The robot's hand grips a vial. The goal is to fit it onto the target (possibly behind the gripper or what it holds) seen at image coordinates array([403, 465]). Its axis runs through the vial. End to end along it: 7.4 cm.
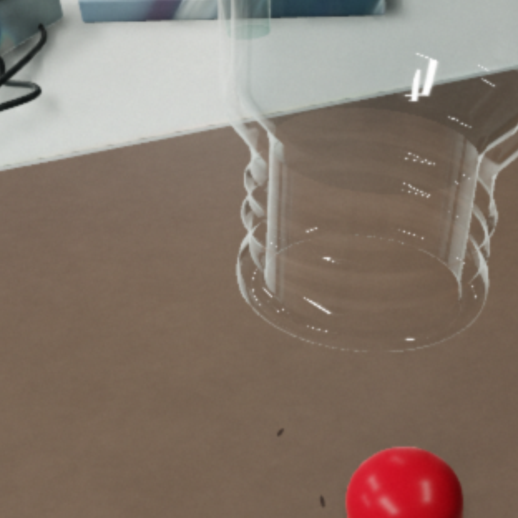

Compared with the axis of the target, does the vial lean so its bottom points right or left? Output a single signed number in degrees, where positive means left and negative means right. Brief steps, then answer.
Bottom at (362, 286)
20 mm back along its center line: (382, 79)
If it were straight, that would be at (349, 81)
The difference has a component of 32.4 px right
At about 12.14 px/mm, that's 32.4 / 12.14 = 2.7 mm
Its tail end leans asin(2.7 / 20) = 8° that way, so its bottom points left
Answer: 8

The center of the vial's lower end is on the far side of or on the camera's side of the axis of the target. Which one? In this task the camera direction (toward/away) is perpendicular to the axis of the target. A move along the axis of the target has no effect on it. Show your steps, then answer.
Bottom at (362, 286), target at (403, 465)
Gap along the axis ≈ 21.3 mm
Pushed straight on, it lands at (372, 454)
Its miss has a component of 13.0 px away from the camera
Scale that way ≈ 6.44 px/mm
Offset = 13.0 / 6.44 = 2.0 mm
Answer: far side

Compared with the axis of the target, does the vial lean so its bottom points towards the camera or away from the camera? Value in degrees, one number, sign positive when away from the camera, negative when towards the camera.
-2

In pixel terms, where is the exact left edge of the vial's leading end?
(237, 278)

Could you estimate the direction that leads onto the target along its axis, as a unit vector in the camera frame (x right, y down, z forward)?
[0.04, 0.80, 0.60]

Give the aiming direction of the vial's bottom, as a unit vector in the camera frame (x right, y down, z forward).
[-0.09, 0.82, 0.57]
